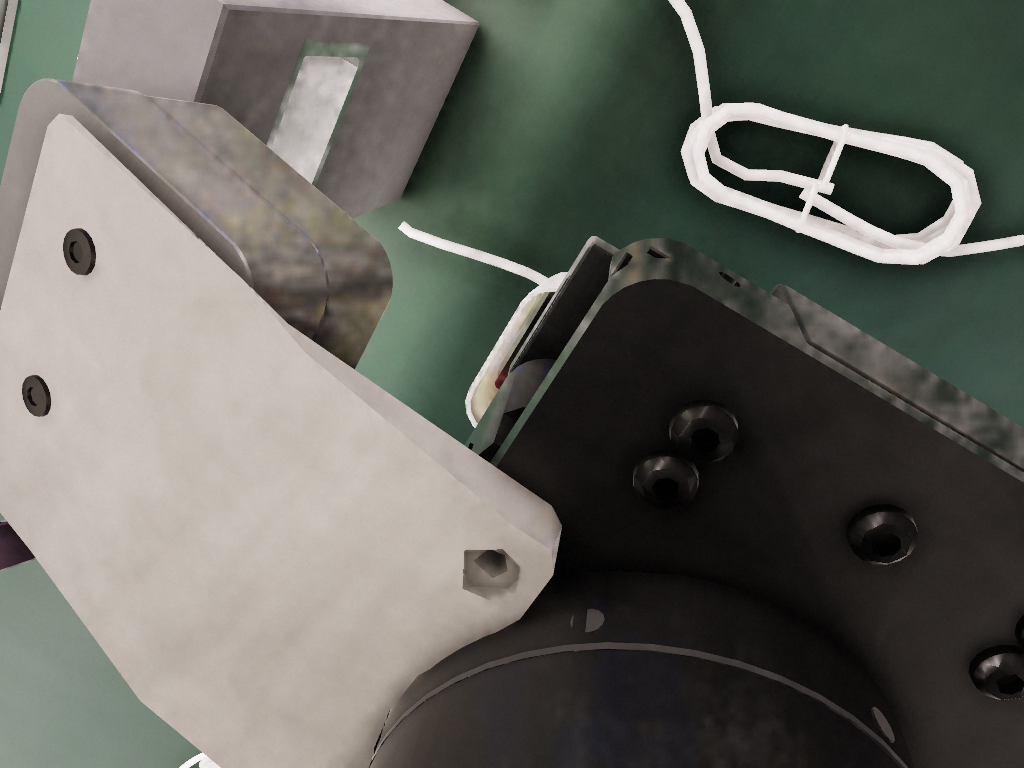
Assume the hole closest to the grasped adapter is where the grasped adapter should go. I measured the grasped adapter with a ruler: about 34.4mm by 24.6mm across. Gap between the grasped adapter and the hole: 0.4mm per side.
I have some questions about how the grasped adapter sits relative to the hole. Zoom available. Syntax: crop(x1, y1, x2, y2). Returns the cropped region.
crop(60, 0, 680, 620)
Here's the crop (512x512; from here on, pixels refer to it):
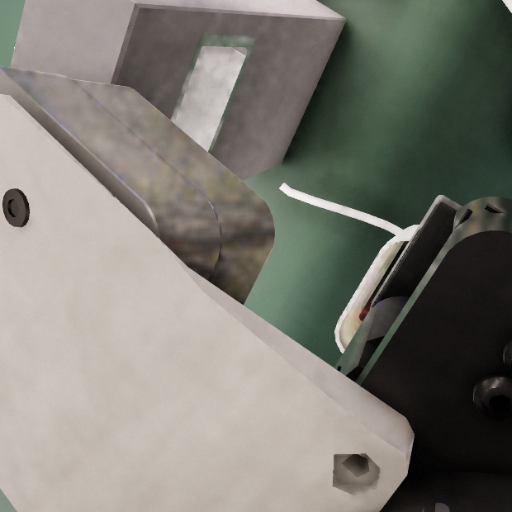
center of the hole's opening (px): (202, 111)
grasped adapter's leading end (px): (369, 275)
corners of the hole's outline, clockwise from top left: (202, 46), (250, 44), (203, 162), (153, 179)
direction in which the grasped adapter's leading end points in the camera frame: [-0.85, -0.53, 0.02]
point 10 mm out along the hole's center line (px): (236, 131)
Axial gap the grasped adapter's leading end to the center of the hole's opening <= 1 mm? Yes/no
no
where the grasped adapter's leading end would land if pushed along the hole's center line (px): (176, 155)
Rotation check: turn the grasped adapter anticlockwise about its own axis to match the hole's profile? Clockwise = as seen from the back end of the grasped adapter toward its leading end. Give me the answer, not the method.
yes
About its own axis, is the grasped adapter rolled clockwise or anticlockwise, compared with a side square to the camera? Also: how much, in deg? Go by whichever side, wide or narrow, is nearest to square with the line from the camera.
anticlockwise, 17°
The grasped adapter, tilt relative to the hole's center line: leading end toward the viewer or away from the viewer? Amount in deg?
toward, 1°
